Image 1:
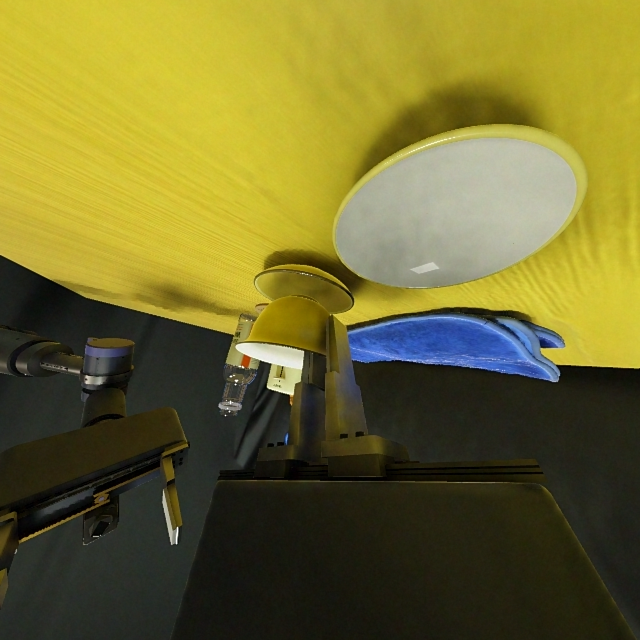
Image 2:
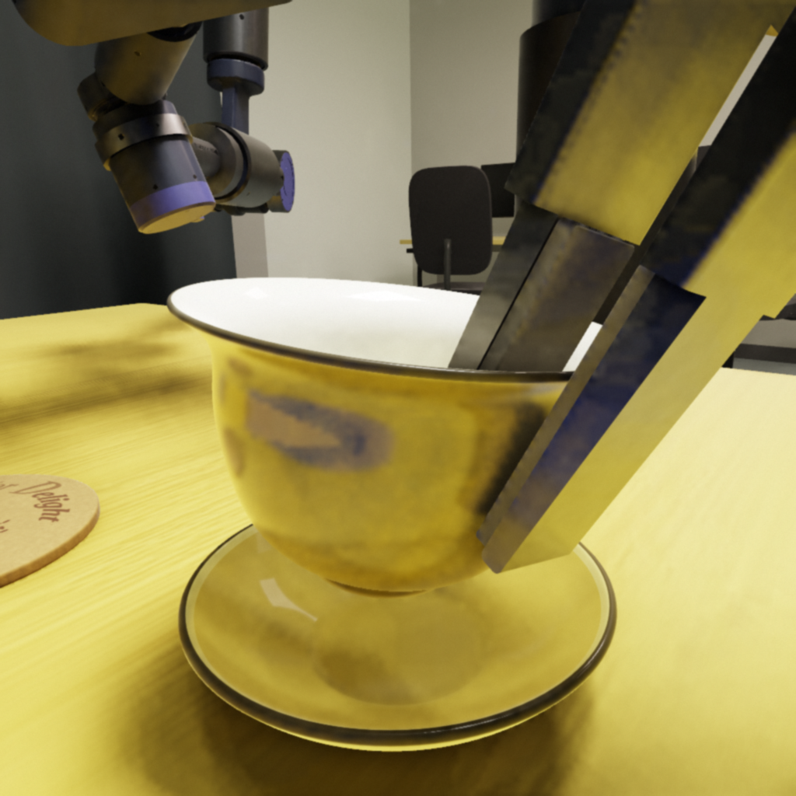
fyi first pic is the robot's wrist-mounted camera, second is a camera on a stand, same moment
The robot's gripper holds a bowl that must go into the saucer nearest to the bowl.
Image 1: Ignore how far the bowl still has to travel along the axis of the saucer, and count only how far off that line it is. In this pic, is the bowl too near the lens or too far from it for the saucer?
Too far
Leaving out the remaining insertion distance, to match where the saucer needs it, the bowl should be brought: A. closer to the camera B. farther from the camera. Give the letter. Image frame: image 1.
A
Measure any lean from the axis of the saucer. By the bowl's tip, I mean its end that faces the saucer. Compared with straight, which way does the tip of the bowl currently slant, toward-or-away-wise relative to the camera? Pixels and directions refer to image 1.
Away from the camera
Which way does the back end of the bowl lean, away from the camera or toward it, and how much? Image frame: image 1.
Toward the camera, 8 degrees.
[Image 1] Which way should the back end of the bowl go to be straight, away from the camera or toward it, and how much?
Away from the camera, 8 degrees.
